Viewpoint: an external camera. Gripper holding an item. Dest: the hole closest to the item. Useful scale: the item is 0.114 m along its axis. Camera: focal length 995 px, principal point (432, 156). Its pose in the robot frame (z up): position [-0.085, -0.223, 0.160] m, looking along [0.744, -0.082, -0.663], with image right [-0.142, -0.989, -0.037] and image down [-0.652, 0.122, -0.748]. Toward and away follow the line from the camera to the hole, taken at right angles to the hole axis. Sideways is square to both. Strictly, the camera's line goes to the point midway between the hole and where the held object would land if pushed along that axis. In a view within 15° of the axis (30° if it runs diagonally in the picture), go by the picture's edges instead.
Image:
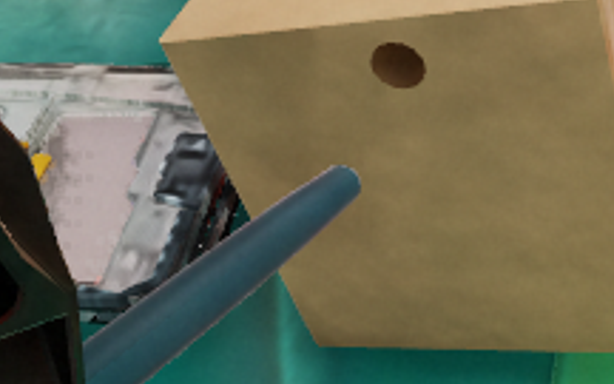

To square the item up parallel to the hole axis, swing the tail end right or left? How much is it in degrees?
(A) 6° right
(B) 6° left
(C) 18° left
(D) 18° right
D
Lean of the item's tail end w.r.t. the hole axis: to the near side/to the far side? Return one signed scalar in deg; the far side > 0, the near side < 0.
-8
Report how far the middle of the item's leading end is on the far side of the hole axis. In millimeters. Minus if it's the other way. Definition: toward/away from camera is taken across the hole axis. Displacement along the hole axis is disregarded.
0
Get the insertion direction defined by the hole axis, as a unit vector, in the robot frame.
[0.93, -0.38, 0.00]
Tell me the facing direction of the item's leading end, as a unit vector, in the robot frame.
[0.78, -0.57, -0.24]
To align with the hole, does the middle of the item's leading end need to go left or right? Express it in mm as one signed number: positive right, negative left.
0
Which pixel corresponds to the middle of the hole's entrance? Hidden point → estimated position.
(398, 66)
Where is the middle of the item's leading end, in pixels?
(348, 179)
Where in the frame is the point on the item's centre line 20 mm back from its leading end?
(254, 253)
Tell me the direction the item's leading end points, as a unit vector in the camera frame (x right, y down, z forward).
[0.47, -0.40, 0.79]
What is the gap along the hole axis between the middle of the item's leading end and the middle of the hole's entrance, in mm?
25 mm
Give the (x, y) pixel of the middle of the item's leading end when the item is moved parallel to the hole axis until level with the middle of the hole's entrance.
(399, 66)
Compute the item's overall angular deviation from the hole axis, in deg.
20°
